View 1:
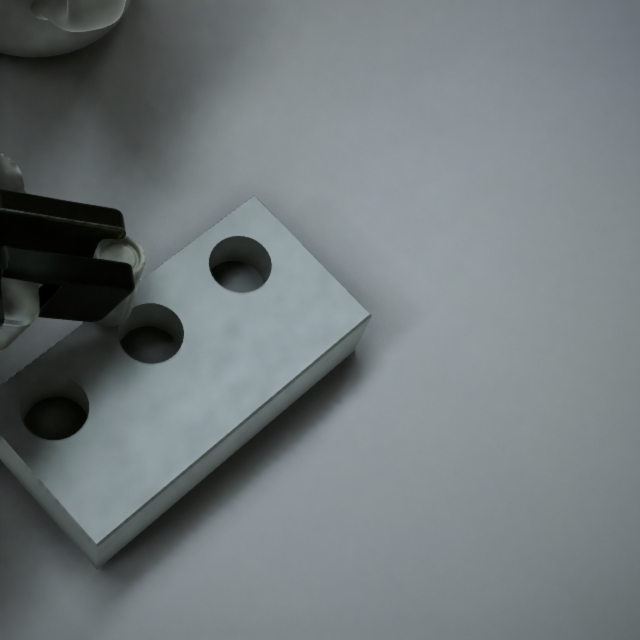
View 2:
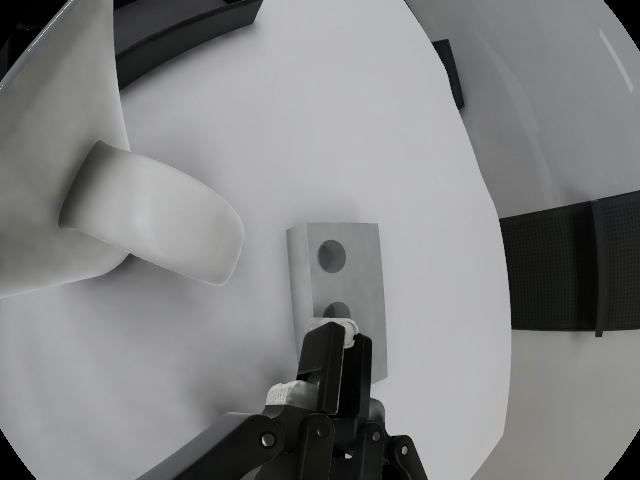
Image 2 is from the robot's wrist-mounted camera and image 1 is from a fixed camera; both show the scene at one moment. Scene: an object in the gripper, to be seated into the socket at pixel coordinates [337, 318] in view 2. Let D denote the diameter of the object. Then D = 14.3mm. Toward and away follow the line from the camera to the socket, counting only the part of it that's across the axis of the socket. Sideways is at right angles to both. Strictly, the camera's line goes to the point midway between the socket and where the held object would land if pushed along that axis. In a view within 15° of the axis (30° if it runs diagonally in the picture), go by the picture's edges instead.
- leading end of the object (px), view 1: [106, 304]
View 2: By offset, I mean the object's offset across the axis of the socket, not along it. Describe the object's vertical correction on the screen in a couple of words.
Move it up
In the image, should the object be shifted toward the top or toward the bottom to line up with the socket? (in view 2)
Toward the top
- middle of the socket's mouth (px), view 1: [151, 333]
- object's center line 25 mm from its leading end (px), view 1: [119, 260]
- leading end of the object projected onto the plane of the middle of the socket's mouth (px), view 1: [106, 306]
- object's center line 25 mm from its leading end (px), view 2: [343, 333]
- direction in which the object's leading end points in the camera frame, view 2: [-0.49, 0.25, 0.83]
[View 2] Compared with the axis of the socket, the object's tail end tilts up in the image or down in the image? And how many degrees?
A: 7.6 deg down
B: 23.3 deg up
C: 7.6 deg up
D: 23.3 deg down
C
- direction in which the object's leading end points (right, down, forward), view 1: [-0.28, 0.45, 0.85]
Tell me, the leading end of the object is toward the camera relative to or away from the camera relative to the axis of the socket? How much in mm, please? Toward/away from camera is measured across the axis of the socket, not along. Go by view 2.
toward, 11.0 mm
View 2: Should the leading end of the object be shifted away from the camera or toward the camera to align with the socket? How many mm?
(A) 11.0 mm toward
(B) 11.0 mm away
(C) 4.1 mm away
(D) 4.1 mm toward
B
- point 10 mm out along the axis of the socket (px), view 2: [347, 320]
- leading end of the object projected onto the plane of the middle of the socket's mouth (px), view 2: [315, 330]
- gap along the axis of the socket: 1.2 mm
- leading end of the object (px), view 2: [316, 330]
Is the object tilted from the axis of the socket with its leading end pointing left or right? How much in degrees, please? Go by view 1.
left, 6.5 deg
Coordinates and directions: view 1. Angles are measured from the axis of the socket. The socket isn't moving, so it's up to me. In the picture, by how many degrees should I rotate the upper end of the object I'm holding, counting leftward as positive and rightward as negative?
6.5°
